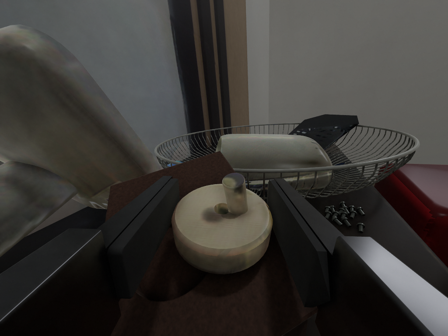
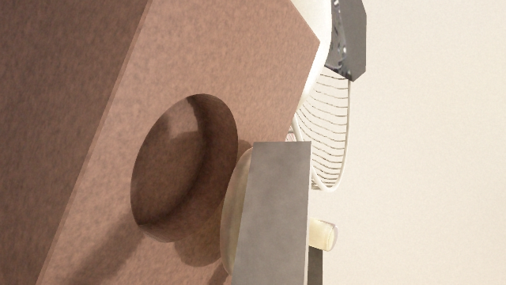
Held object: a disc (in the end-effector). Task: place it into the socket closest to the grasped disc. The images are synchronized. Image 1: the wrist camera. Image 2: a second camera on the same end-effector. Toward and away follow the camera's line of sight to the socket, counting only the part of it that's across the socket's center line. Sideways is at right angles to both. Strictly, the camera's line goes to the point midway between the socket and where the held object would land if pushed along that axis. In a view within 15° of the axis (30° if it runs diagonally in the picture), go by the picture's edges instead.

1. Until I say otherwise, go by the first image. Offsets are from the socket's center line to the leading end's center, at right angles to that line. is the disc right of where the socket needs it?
yes

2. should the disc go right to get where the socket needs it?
no

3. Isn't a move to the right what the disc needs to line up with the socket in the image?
No

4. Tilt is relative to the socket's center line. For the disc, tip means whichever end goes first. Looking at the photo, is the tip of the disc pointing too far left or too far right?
It's pointing too far left.

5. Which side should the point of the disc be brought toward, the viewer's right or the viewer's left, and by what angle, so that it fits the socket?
The viewer's right, 12°

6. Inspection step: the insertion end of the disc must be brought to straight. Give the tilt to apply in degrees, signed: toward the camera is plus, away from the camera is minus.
-10°

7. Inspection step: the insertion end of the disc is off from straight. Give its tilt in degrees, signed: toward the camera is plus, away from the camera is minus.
10°
